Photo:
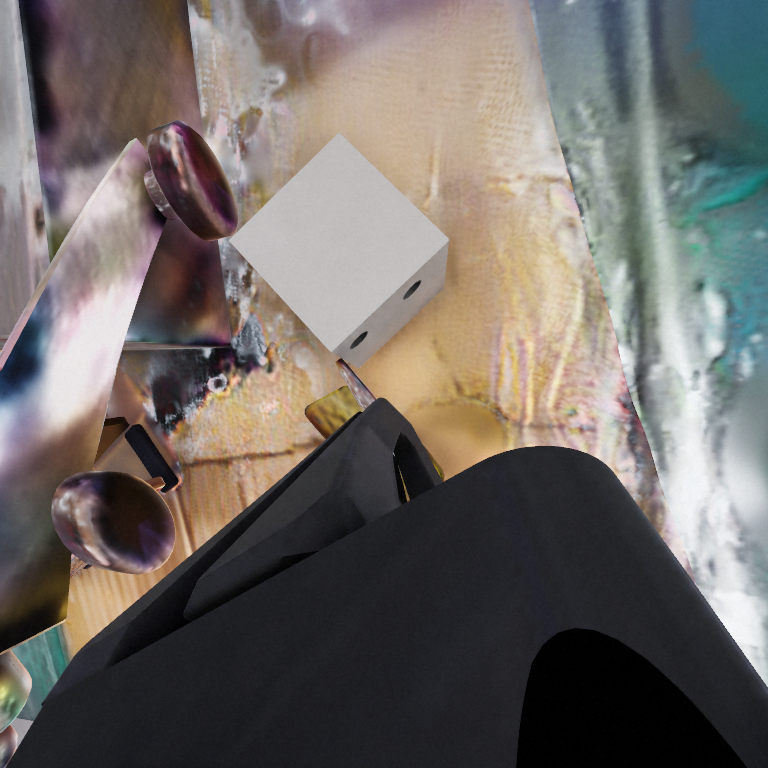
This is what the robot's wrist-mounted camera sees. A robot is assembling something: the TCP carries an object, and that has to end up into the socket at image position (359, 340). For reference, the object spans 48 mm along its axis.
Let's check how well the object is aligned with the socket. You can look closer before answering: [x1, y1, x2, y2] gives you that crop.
[280, 290, 410, 420]
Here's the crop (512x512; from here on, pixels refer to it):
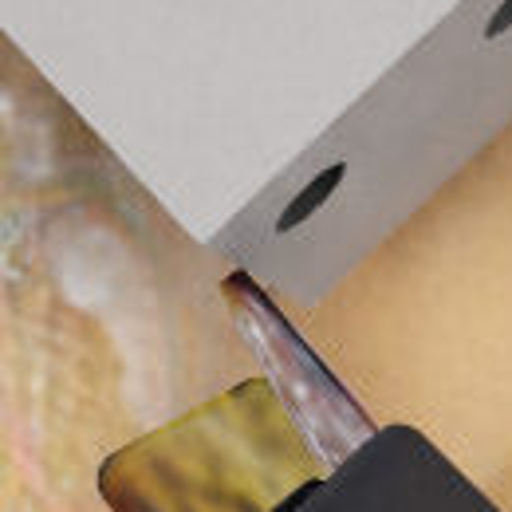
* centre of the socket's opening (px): [311, 197]
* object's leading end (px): [227, 275]
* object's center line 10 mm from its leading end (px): [303, 382]
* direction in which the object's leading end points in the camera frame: [-0.58, -0.81, -0.01]
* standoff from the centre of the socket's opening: 1.0 mm
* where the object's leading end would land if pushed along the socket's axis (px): [218, 265]
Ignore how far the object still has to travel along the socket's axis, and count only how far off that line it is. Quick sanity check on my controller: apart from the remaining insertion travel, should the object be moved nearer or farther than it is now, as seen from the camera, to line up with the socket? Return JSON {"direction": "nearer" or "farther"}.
{"direction": "farther"}
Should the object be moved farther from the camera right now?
Yes
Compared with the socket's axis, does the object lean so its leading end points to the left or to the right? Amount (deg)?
7° right
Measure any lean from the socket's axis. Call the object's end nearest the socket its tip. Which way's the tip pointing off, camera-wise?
Toward the camera.
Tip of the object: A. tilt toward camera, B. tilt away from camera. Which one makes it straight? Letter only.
B
